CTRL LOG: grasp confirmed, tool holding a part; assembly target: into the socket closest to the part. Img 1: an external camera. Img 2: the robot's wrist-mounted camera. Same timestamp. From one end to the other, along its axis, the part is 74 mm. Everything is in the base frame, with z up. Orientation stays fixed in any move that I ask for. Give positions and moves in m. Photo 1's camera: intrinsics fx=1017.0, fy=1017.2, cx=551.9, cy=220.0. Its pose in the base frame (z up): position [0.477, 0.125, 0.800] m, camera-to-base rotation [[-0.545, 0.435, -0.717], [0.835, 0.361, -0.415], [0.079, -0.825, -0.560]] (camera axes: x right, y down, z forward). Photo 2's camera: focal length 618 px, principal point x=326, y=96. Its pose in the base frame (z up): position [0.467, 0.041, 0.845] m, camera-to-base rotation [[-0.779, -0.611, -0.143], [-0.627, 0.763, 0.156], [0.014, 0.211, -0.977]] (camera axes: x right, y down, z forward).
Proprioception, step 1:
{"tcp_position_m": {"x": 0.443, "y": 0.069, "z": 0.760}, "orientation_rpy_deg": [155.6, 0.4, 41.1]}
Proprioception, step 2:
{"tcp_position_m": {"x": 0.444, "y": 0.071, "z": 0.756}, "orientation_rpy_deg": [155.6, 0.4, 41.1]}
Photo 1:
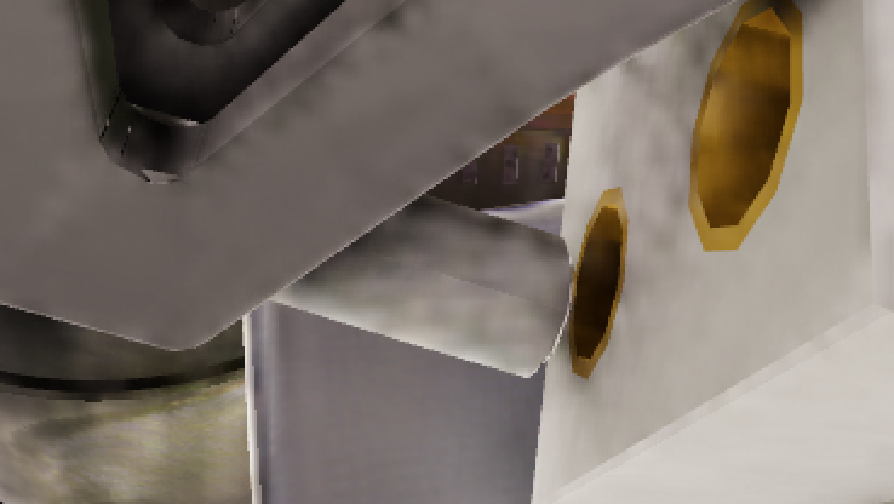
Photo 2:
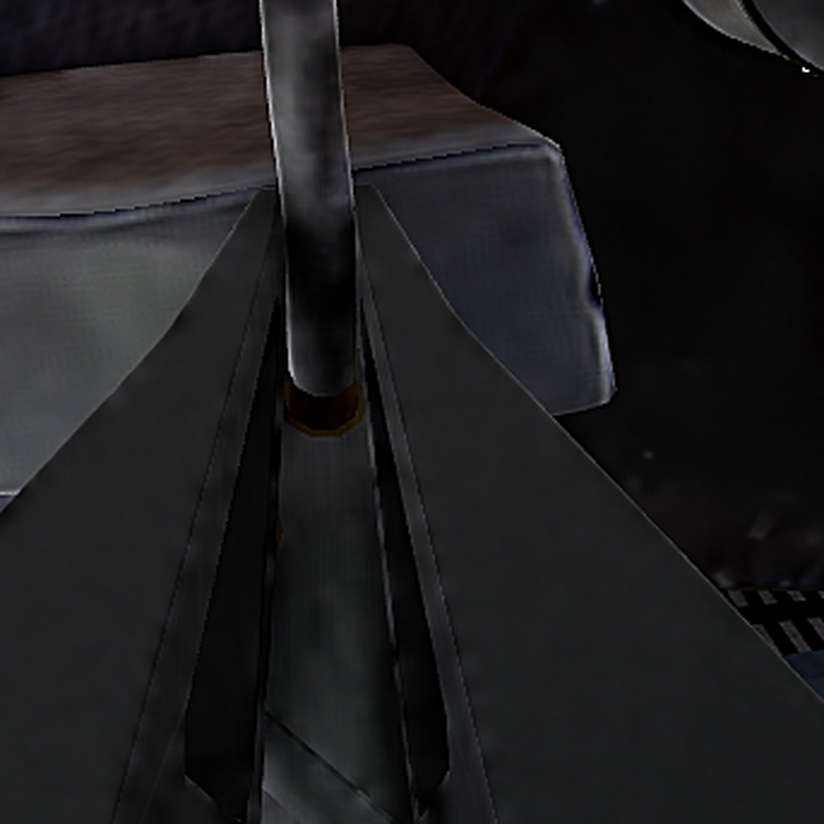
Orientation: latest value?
[155.6, 0.4, 41.1]
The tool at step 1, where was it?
{"x": 0.443, "y": 0.069, "z": 0.760}
